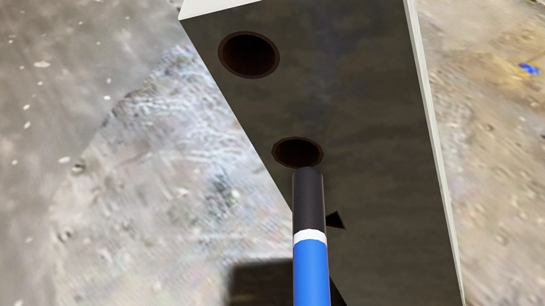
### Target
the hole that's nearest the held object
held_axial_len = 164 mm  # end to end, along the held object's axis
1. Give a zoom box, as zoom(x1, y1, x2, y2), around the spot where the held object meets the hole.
zoom(220, 120, 400, 300)
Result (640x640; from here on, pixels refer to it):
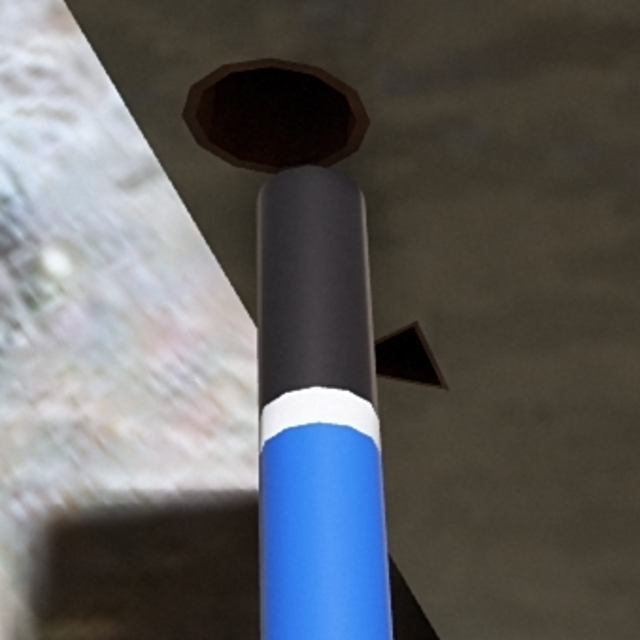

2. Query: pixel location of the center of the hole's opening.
(275, 118)

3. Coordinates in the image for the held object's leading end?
(309, 185)

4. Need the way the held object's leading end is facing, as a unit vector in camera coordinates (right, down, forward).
[0.02, -0.72, 0.69]

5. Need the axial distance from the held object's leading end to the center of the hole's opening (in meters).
0.0028 m

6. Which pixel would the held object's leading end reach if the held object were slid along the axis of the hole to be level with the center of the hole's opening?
(312, 154)

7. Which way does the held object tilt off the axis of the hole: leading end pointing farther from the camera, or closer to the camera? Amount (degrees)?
Farther, 6°

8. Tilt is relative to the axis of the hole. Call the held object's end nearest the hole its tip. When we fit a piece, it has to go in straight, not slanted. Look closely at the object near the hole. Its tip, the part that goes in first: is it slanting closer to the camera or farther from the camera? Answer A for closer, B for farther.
B

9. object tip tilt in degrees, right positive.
-5

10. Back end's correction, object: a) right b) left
b

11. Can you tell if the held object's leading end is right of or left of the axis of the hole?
Right

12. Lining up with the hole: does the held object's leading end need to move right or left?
Left

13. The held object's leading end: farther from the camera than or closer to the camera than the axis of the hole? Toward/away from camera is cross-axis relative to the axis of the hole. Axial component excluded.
Farther
